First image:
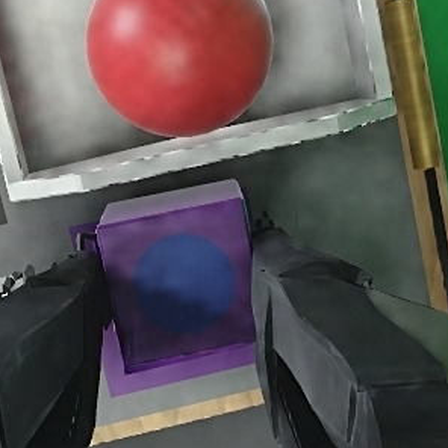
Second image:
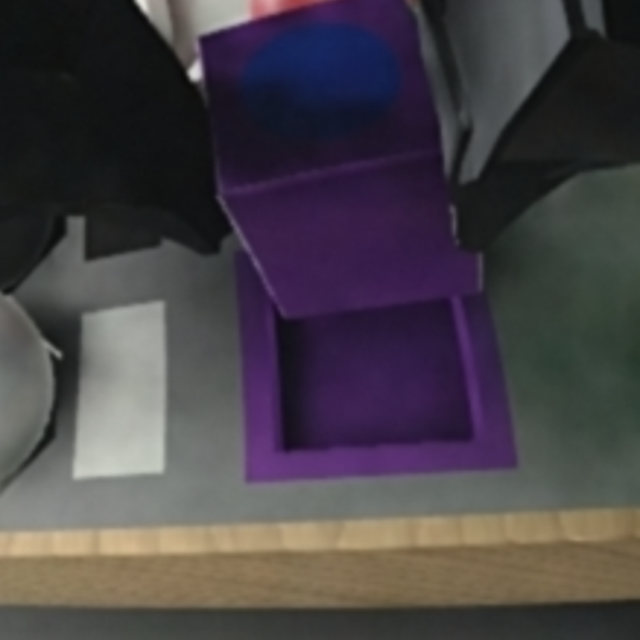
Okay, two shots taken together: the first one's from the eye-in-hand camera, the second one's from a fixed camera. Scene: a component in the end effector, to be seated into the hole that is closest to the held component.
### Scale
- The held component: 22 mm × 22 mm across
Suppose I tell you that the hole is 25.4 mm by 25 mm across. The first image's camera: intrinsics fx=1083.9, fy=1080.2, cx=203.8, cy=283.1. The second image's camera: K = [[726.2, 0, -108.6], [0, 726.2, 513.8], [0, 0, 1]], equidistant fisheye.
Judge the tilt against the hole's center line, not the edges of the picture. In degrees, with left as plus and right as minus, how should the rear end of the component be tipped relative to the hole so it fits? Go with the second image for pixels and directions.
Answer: -5°
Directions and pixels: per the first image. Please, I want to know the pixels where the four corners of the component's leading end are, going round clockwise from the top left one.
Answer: (105, 203), (236, 177), (260, 304), (133, 330)
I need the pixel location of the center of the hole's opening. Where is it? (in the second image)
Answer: (368, 345)
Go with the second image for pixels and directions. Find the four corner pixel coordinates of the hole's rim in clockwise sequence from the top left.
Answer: (260, 268), (450, 248), (484, 441), (269, 451)
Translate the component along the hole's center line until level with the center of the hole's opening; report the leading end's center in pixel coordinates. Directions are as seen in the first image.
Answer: (178, 244)
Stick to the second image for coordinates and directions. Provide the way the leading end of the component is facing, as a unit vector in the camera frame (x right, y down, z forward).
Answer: [0.67, 0.26, 0.70]
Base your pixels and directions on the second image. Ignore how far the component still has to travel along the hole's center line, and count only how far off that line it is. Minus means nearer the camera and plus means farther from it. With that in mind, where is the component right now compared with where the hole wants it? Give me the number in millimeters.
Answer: +8.7 mm
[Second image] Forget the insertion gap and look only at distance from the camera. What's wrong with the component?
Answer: Too far from the camera.
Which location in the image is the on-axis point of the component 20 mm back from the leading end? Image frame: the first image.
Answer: (184, 281)
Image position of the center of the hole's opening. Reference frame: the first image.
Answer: (177, 293)
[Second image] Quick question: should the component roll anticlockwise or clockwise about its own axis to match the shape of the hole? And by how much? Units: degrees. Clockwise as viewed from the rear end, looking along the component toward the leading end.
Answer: 0°
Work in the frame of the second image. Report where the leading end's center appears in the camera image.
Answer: (367, 221)
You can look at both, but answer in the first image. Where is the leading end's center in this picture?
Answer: (183, 254)
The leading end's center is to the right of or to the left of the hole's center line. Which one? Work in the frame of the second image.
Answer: right
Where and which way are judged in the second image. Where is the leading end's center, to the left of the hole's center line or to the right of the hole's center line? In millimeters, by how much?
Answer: right, 1.8 mm
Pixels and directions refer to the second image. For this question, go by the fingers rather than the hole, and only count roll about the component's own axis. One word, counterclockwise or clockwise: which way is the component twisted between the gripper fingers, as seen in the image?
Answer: counterclockwise
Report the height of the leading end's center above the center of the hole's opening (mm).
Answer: 11.7 mm
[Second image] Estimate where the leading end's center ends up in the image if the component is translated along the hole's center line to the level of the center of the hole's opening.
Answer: (375, 281)
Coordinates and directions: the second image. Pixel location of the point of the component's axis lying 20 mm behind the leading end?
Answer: (324, 93)
